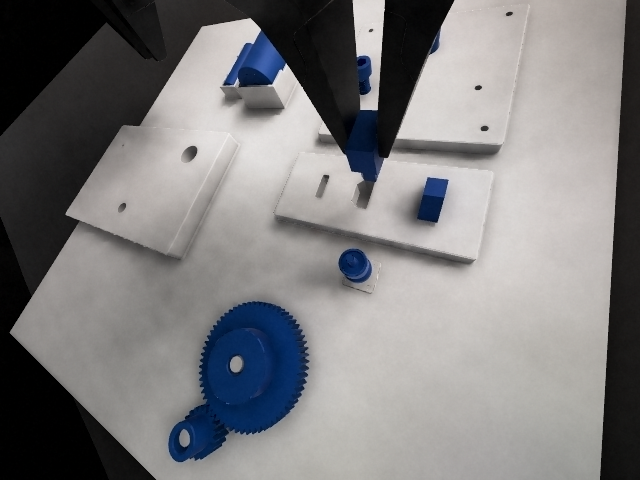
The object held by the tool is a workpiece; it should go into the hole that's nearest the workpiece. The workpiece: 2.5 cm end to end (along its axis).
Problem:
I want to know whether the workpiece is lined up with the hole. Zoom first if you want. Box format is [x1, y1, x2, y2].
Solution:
[320, 110, 430, 220]
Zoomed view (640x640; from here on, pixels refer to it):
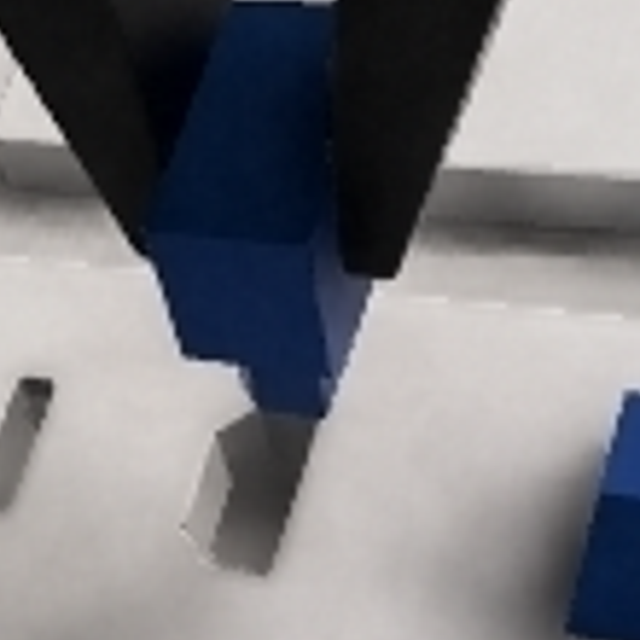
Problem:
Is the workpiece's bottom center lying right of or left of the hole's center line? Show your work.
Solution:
Bottom at (309, 332), hole at (247, 486)
Gap along the axis ≈ 19.5 mm
Pushed straight in, it lands at (328, 450)
Its miss has a component of 86.9 px right
Scale that way ≈ 10.2 px/mm
Offset = 86.9 / 10.2 = 8.5 mm
Answer: right
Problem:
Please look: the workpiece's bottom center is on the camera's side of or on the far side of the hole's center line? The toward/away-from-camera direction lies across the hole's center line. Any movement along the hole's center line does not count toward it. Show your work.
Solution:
Bottom at (309, 332), hole at (247, 486)
Gap along the axis ≈ 19.5 mm
Pushed straight in, it lands at (328, 450)
Its miss has a component of 14.9 px away from the camera
Scale that way ≈ 8.51 px/mm
Offset = 14.9 / 8.51 = 1.8 mm
Answer: far side
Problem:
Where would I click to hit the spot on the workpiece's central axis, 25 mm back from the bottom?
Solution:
(269, 120)
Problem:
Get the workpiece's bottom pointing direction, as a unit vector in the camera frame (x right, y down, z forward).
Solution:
[0.32, 0.33, 0.89]
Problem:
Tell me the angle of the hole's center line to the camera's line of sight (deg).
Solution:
31 deg
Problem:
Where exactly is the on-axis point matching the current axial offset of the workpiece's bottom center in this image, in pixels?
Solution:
(216, 375)
